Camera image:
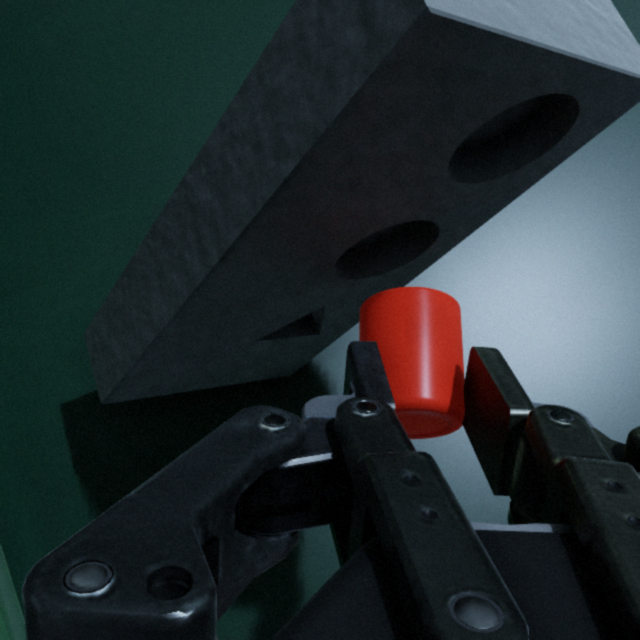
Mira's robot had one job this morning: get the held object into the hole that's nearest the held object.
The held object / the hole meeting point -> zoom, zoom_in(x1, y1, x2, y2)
zoom_in(210, 130, 560, 480)
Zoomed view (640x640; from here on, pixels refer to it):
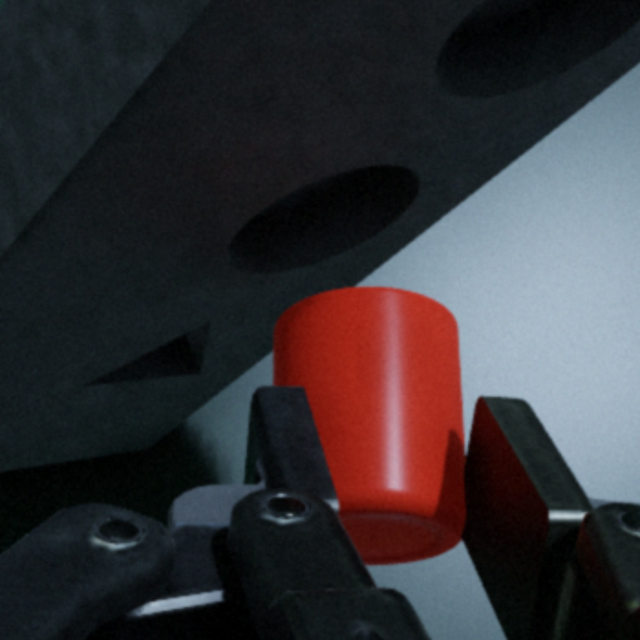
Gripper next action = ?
Swing the held object's tail end 19° right and 13° away from the camera, pivoting on its leading end. Then push it straight in.
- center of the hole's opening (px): [323, 222]
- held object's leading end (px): [364, 329]
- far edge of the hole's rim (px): [337, 254]
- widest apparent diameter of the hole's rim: 208 px
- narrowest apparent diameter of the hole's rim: 76 px
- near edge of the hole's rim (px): [307, 184]
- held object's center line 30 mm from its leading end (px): [369, 507]
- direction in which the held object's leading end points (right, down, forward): [0.04, -0.89, 0.45]
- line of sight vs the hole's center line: 68°
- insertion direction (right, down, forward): [-0.33, -0.89, 0.31]
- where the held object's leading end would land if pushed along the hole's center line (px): [320, 225]
